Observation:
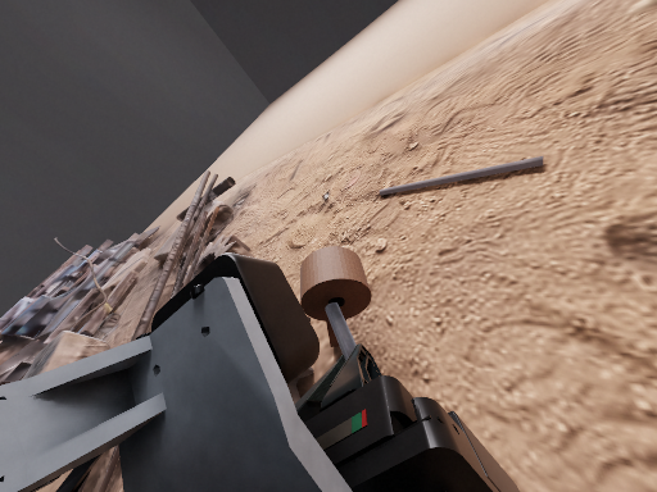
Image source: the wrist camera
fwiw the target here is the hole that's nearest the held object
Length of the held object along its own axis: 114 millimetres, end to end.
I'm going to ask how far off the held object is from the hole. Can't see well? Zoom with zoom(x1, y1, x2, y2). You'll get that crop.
zoom(270, 230, 400, 360)
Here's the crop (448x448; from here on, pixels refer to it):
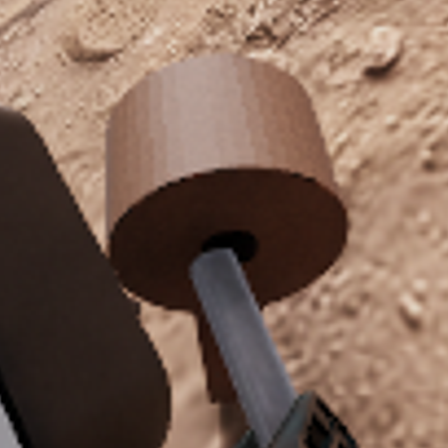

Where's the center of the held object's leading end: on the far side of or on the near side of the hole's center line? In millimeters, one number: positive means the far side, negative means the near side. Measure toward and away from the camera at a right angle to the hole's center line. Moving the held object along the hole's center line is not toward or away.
-4.3

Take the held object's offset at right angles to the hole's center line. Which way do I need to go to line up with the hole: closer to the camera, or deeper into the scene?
Deeper into the scene.

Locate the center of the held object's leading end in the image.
(212, 264)

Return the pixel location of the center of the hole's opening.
(229, 249)

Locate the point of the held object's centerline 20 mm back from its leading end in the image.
(242, 336)

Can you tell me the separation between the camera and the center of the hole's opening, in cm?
19.9 cm

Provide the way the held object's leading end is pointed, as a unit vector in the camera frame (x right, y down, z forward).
[-0.35, -0.64, 0.69]

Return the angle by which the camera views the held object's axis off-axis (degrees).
61

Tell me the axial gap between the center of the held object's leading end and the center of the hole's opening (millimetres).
6.3

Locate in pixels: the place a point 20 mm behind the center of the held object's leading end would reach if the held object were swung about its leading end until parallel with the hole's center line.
(222, 339)

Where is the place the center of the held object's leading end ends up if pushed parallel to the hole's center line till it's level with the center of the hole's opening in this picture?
(209, 242)
